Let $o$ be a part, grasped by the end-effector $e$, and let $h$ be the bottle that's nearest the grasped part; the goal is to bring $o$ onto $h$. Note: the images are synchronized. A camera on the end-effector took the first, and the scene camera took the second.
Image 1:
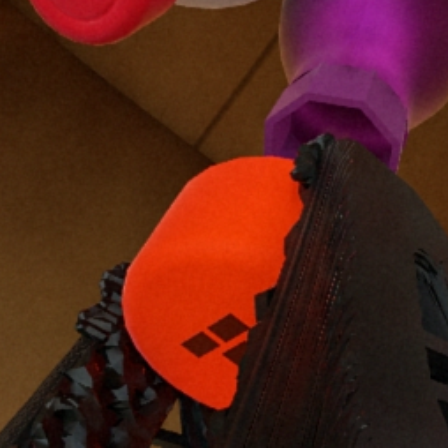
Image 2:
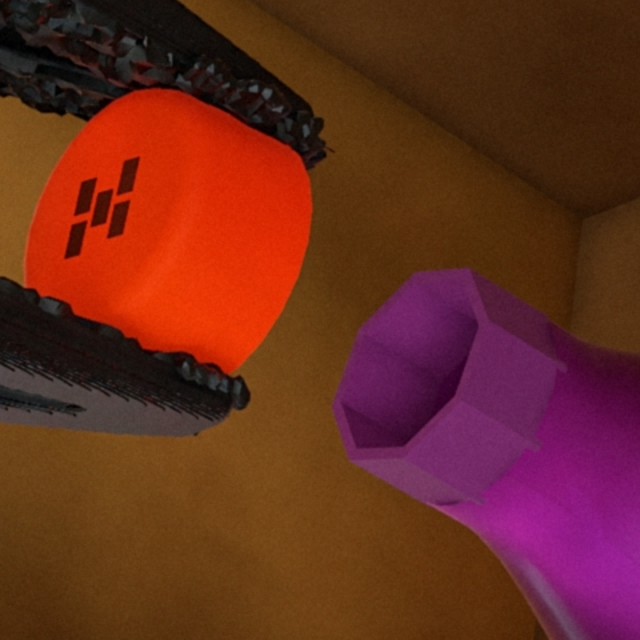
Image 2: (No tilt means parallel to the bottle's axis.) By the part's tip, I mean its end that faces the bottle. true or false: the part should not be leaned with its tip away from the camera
true
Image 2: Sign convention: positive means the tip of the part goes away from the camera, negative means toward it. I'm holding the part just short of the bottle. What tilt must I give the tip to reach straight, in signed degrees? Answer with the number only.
-2
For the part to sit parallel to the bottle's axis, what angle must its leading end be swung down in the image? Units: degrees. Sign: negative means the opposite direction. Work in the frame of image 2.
4
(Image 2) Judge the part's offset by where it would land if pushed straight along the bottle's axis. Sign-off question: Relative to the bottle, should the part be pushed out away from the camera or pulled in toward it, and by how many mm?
Out away from the camera, 2.9 mm
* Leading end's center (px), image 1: (280, 260)
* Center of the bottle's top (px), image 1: (329, 156)
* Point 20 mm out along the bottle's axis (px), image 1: (298, 232)
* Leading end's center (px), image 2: (217, 265)
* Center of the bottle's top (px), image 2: (409, 364)
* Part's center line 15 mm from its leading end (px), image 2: (109, 211)
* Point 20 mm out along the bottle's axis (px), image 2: (276, 284)
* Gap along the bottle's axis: 29.4 mm
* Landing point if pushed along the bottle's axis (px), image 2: (415, 383)
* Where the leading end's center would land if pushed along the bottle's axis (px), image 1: (331, 140)
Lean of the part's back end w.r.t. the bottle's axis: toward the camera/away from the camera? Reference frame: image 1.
Toward
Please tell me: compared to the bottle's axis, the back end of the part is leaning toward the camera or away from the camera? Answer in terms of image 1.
Toward
